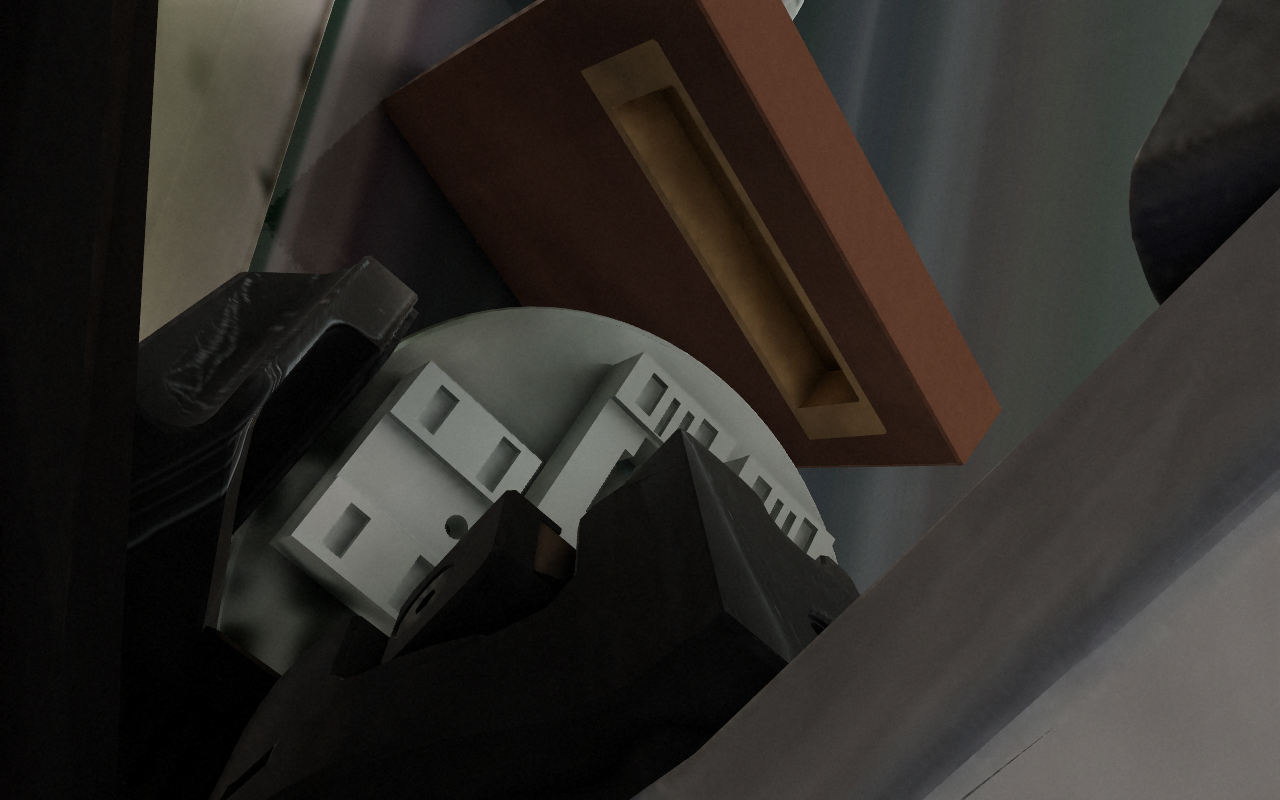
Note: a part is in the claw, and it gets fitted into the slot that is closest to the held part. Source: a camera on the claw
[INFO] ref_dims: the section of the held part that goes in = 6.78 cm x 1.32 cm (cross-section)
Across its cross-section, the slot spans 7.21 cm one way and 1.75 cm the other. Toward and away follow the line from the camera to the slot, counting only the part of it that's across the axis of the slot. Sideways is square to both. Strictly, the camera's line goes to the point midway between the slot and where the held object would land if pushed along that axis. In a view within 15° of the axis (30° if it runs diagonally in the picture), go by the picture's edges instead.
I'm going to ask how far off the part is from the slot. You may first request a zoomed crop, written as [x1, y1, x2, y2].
[510, 0, 1240, 730]
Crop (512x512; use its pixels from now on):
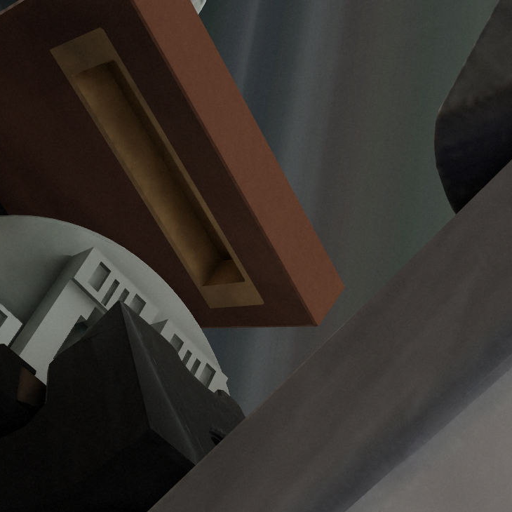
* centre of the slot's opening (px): (161, 182)
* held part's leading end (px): (147, 284)
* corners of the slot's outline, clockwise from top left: (71, 75), (113, 57), (246, 283), (201, 286)
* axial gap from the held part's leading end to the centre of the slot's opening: 0.0318 m
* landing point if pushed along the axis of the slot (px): (214, 207)
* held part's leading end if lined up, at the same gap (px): (91, 253)
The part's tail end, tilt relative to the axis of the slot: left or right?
right
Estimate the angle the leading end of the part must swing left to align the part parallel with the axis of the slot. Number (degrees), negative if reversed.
-9
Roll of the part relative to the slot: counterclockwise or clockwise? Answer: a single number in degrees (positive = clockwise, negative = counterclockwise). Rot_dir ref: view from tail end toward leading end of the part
-8
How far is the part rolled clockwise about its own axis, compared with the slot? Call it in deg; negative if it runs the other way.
-8
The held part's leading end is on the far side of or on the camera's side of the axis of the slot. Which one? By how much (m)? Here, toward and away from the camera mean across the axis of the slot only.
camera's side, 0.0071 m
